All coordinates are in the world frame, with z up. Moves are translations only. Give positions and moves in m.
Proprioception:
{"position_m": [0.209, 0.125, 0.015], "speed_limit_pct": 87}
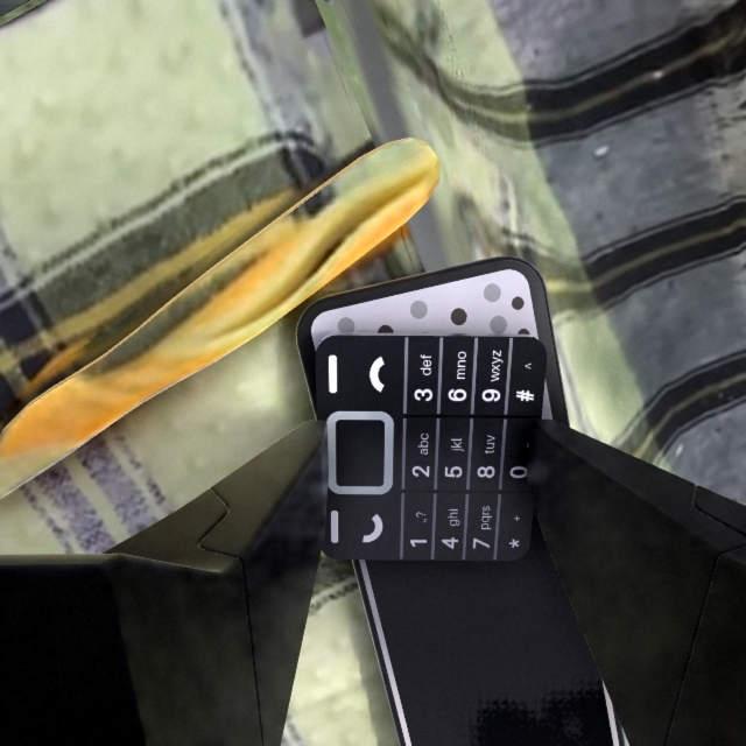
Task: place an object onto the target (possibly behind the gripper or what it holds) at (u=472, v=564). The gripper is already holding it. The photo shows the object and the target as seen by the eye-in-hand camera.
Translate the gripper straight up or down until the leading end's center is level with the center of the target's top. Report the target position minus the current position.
[0.000, 0.000, -0.003]

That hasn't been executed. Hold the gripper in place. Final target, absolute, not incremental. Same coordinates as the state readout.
[0.209, 0.125, 0.015]
